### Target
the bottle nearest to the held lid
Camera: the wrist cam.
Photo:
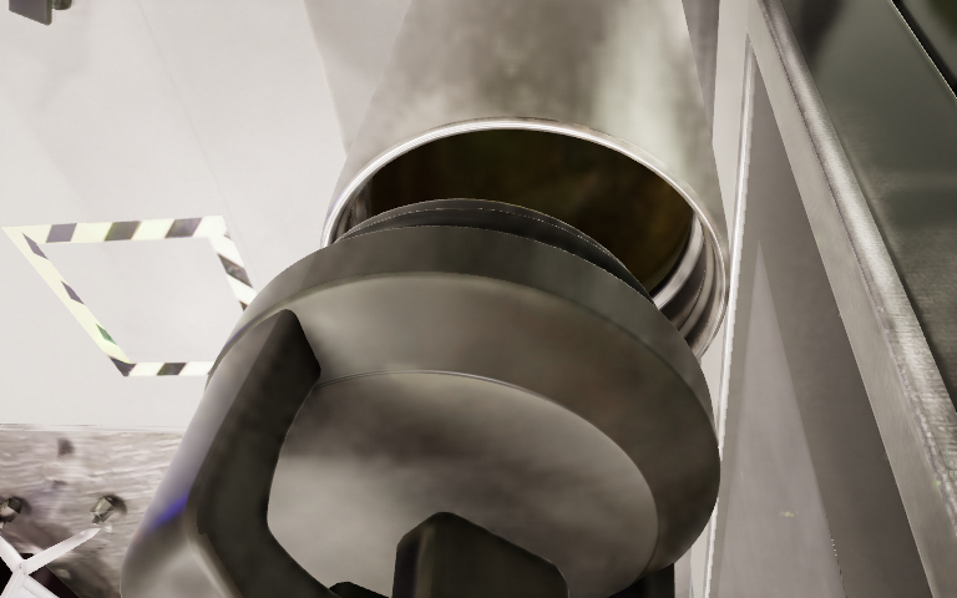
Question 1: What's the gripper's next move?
Tilt the held lid's back end 6 deg away from the camera, pivoting on its leading end. Shift the held lid 5.9 mm right and 3.8 mm toward the camera. Then guide it straight in.
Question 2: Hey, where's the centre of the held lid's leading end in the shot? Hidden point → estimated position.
[478, 346]
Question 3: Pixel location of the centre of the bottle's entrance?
[517, 298]
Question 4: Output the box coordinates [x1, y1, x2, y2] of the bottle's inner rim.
[328, 130, 718, 414]
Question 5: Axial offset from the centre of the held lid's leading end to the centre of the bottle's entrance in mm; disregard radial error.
9.2 mm
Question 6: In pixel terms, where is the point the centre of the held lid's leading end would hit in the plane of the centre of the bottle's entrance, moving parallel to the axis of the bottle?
[483, 309]
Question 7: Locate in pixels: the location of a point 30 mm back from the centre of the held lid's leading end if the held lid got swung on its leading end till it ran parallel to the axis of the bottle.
[456, 495]
